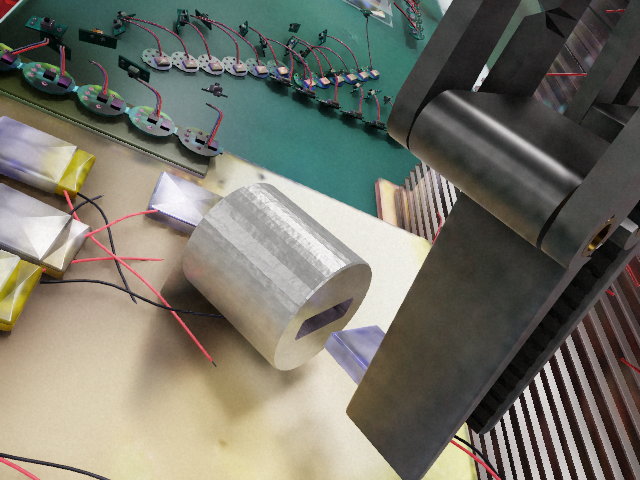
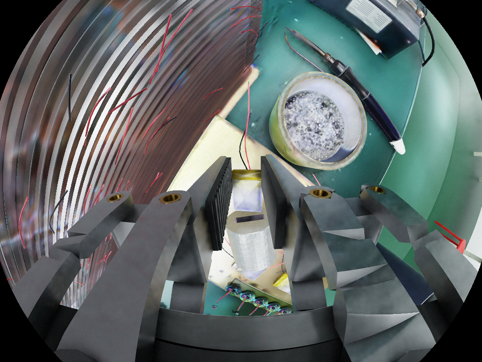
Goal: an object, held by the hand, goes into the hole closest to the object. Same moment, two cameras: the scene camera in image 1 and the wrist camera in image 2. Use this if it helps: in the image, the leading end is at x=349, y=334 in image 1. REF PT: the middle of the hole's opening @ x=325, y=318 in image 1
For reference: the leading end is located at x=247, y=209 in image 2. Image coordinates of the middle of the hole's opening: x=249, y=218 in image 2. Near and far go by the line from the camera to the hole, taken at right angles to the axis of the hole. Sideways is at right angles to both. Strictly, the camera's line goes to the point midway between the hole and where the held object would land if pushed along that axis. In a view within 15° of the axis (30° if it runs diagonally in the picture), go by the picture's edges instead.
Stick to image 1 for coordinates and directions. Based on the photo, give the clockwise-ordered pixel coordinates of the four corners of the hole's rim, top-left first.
x=303, y=321, x=354, y=296, x=344, y=315, x=293, y=341

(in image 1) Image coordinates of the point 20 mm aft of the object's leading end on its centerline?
x=403, y=390

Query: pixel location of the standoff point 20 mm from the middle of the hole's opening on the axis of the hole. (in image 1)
x=381, y=369

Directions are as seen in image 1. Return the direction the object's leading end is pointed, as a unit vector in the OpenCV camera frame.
[-0.61, -0.60, 0.51]

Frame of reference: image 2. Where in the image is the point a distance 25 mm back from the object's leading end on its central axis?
x=246, y=175

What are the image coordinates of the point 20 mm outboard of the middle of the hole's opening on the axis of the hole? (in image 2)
x=245, y=193

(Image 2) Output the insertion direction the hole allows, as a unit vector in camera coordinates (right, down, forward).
[0.16, 0.93, 0.33]

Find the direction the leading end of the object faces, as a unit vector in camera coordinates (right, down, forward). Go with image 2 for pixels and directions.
[0.04, 0.94, 0.34]

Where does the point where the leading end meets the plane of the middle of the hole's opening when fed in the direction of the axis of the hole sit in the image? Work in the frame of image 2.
x=249, y=219

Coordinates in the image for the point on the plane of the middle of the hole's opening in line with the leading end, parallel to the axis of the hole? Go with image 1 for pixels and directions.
x=327, y=313

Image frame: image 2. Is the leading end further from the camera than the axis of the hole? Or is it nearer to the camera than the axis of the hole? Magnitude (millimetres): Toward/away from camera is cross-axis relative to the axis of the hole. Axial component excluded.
1.5 mm nearer

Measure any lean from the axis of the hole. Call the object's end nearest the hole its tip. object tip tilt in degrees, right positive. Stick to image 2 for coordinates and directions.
-7

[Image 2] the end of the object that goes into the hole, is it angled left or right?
left

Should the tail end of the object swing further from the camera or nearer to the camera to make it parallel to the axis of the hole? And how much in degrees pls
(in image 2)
1° further

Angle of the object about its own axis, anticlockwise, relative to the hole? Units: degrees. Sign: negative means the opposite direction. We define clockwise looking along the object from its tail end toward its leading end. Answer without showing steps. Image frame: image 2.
-11

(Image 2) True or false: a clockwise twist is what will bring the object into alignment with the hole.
False

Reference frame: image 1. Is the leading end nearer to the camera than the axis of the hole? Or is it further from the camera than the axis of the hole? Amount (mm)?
0.9 mm nearer
